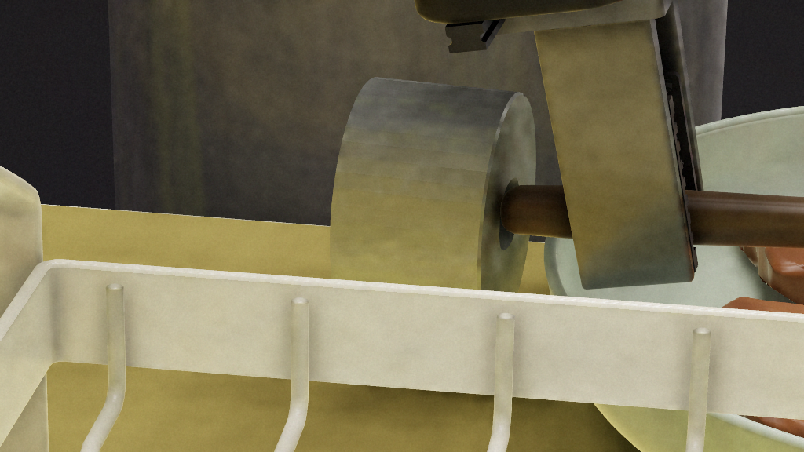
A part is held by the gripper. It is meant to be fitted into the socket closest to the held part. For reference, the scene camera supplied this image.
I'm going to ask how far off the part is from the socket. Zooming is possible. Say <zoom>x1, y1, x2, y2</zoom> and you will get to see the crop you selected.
<zoom>430, 100, 720, 390</zoom>
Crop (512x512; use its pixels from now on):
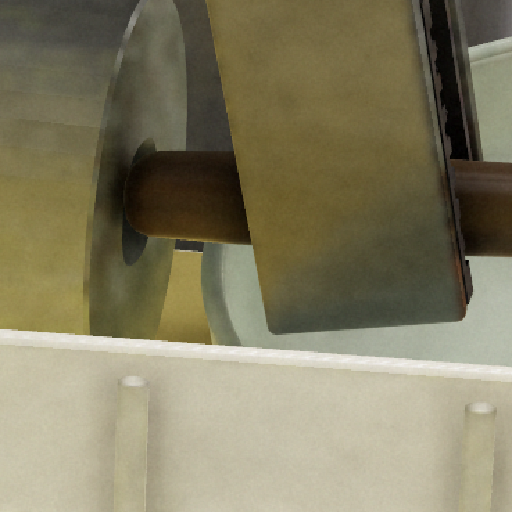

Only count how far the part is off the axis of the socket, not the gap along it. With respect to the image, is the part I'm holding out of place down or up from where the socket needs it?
up

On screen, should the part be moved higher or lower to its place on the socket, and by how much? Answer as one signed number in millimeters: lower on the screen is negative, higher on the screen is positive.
-0.9 mm

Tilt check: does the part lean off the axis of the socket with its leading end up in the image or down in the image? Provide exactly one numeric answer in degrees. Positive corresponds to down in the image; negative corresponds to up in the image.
4.5

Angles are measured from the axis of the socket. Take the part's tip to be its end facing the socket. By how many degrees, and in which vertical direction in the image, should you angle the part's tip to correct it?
4.5° up

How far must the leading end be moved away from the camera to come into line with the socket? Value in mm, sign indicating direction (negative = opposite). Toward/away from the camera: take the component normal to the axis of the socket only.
9.5

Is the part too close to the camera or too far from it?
Too close

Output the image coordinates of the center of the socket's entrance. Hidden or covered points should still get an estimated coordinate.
[139, 201]

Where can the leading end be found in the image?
[129, 193]

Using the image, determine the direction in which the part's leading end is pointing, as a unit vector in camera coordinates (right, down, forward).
[-0.97, -0.04, 0.25]

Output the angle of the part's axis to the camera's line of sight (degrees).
77.3

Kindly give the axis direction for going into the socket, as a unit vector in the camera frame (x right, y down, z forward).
[-0.96, -0.11, 0.24]

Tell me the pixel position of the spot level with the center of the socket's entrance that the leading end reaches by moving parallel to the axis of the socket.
[124, 192]

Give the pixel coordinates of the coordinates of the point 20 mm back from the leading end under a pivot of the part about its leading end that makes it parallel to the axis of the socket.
[291, 211]

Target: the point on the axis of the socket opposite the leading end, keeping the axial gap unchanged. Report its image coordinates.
[144, 202]
